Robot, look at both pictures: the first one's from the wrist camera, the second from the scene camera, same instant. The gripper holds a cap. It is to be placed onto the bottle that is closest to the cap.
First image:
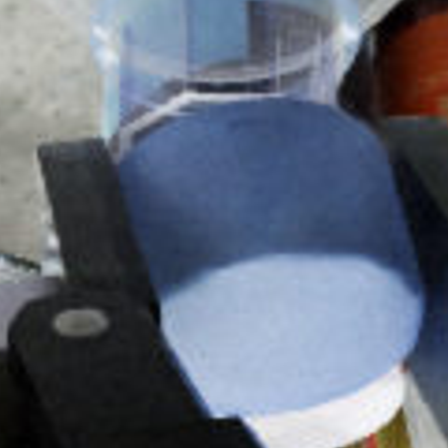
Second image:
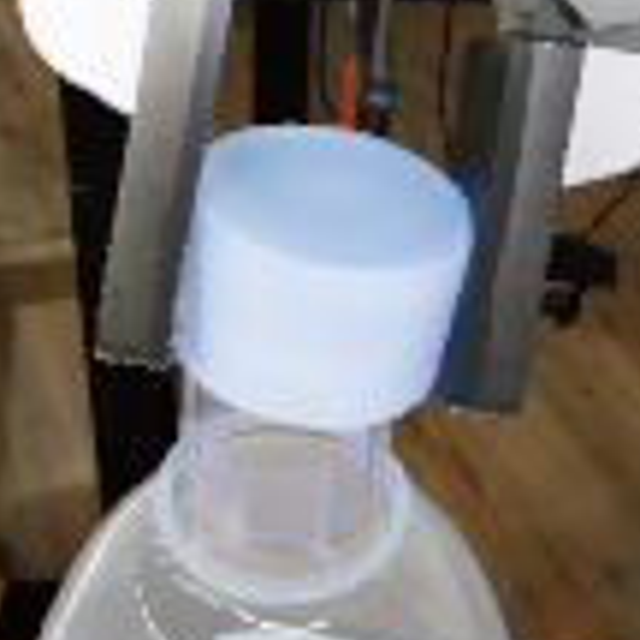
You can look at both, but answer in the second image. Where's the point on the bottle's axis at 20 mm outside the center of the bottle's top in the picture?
[290, 244]

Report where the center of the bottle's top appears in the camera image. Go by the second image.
[286, 389]

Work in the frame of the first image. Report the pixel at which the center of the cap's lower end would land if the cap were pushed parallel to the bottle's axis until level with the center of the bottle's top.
[243, 149]

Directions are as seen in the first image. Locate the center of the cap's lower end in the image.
[244, 194]

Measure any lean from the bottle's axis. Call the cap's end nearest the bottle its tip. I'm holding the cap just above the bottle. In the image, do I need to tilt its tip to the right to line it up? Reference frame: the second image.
Yes

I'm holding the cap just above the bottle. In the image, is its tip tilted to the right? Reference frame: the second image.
No

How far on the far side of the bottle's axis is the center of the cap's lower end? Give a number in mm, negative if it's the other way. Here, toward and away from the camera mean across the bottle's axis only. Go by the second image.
2

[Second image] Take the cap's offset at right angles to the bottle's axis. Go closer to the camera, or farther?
Closer.

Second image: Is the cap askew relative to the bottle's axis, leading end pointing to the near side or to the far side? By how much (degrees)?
5° to the near side

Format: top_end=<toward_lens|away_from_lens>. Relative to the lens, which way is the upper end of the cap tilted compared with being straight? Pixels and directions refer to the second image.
top_end=away_from_lens

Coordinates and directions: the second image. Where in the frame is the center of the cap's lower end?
[303, 338]

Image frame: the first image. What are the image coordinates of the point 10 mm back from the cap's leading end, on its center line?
[261, 270]

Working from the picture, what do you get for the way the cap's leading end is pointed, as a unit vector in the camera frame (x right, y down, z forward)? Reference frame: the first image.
[-0.06, -0.76, 0.65]

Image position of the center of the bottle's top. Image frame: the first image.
[225, 159]

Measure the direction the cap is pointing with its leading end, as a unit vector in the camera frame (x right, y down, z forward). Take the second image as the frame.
[-0.17, 0.79, 0.58]

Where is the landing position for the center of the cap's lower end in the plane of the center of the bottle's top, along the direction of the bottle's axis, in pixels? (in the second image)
[302, 377]

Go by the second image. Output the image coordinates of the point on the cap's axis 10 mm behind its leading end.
[320, 261]

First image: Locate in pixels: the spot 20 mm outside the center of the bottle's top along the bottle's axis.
[227, 320]

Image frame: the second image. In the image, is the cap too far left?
No

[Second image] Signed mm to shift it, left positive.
2 mm

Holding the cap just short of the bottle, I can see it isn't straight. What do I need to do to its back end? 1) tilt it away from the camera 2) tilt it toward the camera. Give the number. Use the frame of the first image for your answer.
1

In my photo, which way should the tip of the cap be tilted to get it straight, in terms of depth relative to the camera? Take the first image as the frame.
Toward the camera

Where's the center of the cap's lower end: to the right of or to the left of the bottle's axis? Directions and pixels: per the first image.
Right

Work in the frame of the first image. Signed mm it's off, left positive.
-2 mm
